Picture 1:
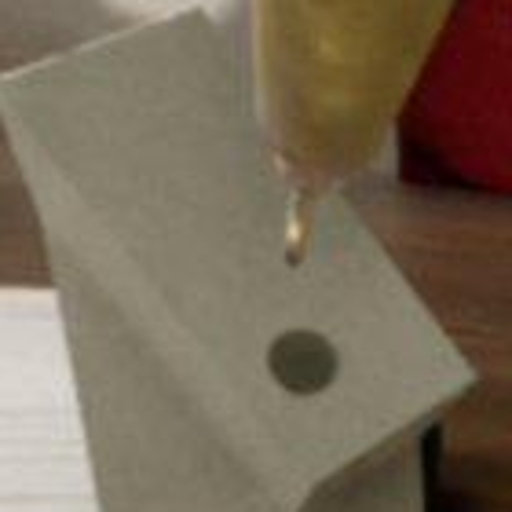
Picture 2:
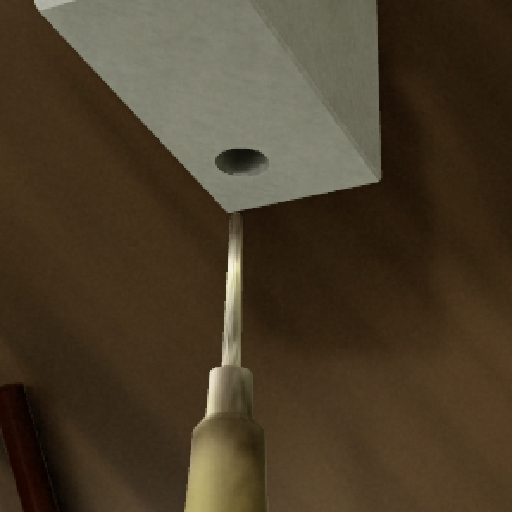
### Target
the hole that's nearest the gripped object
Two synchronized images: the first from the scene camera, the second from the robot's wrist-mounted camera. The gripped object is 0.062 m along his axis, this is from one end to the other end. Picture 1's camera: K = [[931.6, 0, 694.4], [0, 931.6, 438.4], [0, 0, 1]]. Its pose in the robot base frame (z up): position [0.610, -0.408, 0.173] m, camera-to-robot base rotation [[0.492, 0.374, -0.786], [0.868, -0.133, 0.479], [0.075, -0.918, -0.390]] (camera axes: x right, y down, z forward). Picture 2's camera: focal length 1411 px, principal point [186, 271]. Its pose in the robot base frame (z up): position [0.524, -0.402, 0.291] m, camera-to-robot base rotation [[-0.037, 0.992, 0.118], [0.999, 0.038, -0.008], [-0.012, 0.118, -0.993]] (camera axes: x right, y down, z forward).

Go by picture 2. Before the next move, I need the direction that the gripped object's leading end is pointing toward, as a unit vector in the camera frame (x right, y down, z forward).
[0.04, -0.90, 0.43]
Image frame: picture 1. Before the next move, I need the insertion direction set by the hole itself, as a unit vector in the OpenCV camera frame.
[-0.45, 0.19, 0.87]
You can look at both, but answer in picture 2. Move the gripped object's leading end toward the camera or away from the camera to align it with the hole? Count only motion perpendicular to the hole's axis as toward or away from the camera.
away
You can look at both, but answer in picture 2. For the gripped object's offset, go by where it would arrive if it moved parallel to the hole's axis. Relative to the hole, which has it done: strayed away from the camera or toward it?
toward
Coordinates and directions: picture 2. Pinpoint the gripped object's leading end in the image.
[236, 211]
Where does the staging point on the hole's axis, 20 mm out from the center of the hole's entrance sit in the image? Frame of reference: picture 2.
[238, 342]
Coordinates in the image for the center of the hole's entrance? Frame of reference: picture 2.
[242, 162]
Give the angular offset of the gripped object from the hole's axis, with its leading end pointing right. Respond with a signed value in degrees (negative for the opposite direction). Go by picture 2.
0
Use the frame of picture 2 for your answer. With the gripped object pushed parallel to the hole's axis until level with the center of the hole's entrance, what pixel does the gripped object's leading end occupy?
[238, 133]
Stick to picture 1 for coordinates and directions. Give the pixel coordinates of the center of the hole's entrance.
[303, 361]
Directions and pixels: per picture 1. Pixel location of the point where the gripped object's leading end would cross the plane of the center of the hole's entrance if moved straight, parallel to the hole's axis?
[285, 299]
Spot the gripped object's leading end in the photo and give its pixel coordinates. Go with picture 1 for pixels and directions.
[293, 261]
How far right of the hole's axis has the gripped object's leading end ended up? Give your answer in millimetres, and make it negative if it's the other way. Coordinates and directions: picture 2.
-0.4
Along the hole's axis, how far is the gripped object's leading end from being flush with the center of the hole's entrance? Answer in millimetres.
8.8 mm
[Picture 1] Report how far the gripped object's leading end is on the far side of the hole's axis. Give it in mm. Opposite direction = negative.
4.9
